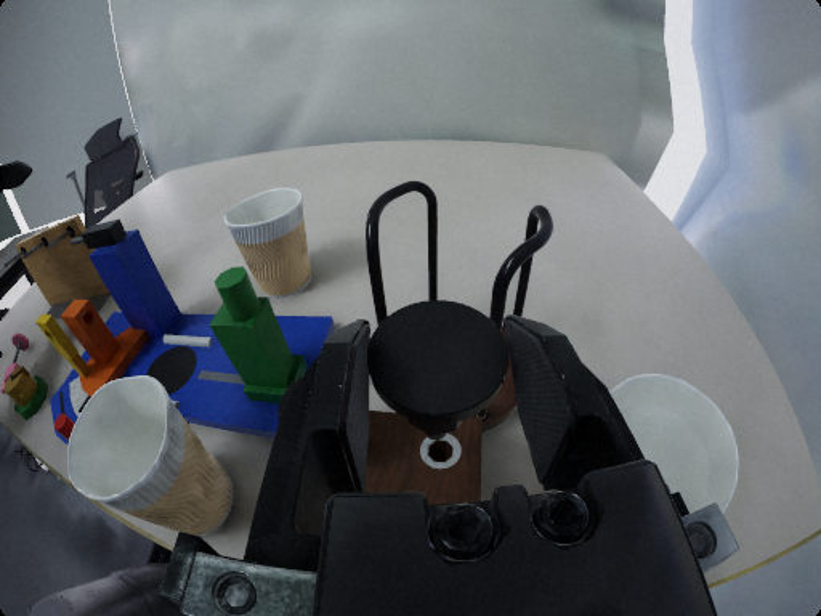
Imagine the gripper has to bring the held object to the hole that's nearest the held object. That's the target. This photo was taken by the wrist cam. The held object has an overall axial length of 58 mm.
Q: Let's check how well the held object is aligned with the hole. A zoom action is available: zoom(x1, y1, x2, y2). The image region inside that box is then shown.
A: zoom(370, 340, 540, 510)
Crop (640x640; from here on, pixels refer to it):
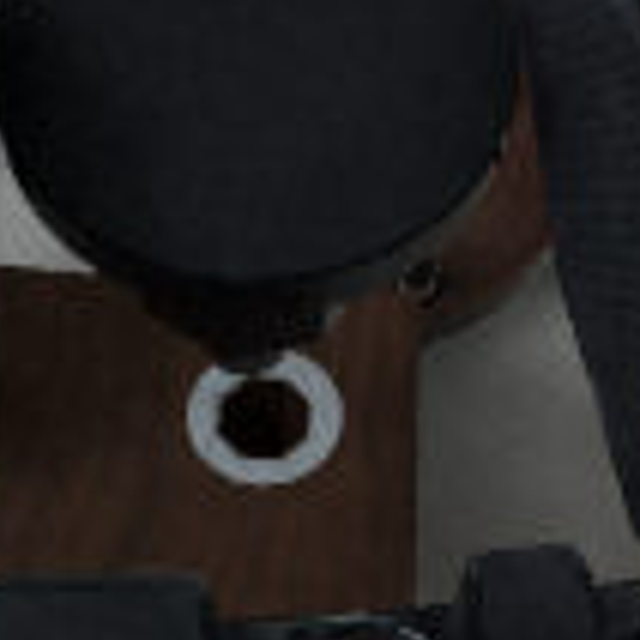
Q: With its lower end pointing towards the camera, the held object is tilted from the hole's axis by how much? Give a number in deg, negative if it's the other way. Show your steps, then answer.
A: If it were straight, the held object would be seen about 28° from end-on
It's seen about 23° from end-on
Its tail end leans 28 - 23 = 5° closer to the camera, so its lower end points farther from the camera
So: -5
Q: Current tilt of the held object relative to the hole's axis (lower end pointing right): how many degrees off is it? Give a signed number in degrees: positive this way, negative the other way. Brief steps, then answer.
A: Lower end at [245, 347]
50 mm back along its center line: [252, 98]
If it were straight, that would be at [243, 59]
The difference has a component of 9.6 px right
At about 12.49 px/mm, that's 9.6 / 12.49 = 0.8 mm
Its tail end leans asin(0.8 / 50) = 1° that way, so its lower end points left
So: -1
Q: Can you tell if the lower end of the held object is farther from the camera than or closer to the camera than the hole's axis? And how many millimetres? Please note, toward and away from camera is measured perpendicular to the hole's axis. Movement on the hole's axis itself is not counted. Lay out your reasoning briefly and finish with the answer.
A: Lower end at [245, 347], hole at [264, 414]
Gap along the axis ≈ 27.3 mm
Pushed straight in, it lands at [244, 444]
Its miss has a component of 29.6 px closer to the camera
Scale that way ≈ 6.92 px/mm
Offset = 29.6 / 6.92 = 4.3 mm
So: Closer, 4.3 mm
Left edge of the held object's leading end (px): [207, 347]
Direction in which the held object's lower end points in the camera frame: [0.05, 0.69, 0.72]
